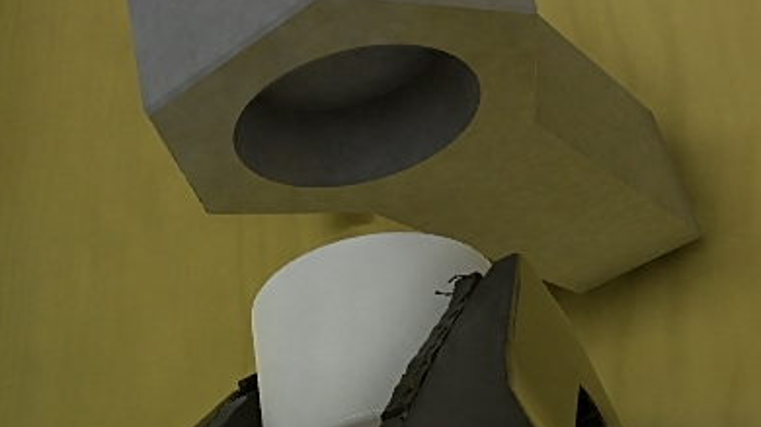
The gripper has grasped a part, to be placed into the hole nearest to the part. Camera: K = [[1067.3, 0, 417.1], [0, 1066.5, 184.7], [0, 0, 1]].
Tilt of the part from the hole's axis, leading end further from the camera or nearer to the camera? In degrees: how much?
further, 10.0°
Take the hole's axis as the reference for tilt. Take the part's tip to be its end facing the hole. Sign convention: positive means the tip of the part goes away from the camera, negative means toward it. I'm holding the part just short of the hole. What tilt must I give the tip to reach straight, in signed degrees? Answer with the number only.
-10.0
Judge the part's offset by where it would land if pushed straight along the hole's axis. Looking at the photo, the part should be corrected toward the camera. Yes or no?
Yes
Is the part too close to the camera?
No.
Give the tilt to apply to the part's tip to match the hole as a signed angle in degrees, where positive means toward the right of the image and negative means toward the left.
-4.0°
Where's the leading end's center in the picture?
(376, 303)
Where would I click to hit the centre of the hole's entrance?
(359, 122)
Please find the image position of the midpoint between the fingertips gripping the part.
(396, 369)
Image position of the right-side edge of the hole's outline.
(481, 91)
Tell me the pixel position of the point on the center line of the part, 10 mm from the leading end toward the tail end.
(390, 391)
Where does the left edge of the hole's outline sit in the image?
(236, 153)
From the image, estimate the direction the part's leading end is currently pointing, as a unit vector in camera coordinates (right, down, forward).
[-0.16, -0.78, 0.61]
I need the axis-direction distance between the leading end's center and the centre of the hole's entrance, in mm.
18.3 mm
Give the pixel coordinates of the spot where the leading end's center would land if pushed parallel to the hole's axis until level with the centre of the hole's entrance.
(338, 153)
